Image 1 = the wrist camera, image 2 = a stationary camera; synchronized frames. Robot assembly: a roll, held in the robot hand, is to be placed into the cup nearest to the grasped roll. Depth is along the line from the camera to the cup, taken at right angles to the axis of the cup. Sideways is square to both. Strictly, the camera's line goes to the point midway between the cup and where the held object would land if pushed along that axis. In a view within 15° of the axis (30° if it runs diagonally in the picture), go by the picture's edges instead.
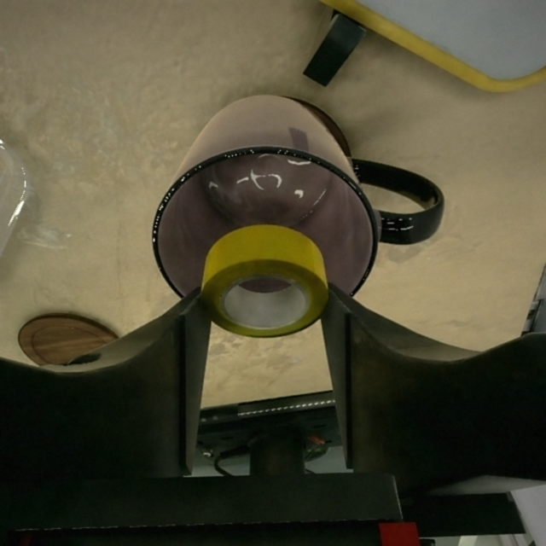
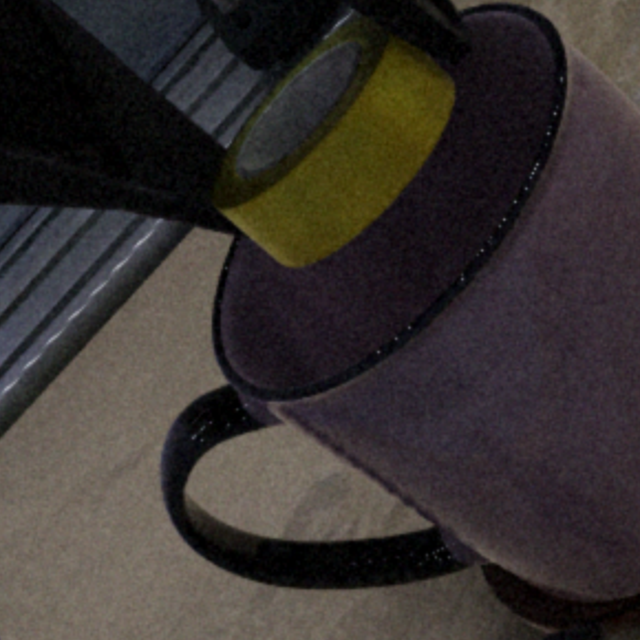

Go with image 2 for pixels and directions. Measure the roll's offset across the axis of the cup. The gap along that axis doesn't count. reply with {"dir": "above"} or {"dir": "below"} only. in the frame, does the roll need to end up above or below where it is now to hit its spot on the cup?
{"dir": "below"}
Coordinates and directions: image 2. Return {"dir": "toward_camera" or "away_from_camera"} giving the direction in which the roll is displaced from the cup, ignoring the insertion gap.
{"dir": "away_from_camera"}
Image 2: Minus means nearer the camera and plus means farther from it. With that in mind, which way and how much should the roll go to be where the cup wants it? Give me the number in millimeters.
-3.1 mm
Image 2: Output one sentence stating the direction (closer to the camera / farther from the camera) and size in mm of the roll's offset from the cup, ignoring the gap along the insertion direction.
The roll is 3.1 mm farther from the camera.
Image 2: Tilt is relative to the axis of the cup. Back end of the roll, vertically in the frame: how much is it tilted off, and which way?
2°, up
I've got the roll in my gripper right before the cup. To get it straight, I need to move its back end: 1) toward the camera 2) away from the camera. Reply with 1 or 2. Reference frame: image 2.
1
